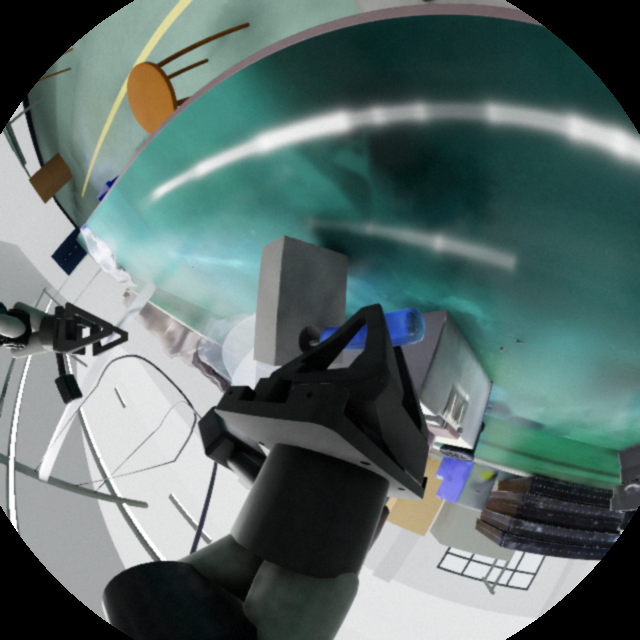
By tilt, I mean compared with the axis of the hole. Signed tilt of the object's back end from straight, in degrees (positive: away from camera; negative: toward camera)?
+10°
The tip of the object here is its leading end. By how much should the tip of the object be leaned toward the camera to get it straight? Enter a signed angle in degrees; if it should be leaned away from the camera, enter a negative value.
-10°
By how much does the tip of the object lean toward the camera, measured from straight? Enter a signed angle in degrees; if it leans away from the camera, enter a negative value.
10°
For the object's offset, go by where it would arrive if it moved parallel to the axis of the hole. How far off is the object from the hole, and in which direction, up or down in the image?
2 mm down
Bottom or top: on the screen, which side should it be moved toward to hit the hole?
top
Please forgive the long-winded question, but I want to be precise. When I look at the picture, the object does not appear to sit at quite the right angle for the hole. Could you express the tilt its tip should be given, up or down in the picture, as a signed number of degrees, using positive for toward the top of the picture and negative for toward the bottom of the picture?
+11°
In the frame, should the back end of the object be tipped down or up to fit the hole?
down
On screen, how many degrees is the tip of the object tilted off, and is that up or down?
11°, down
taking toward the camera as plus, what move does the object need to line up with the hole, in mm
-2 mm
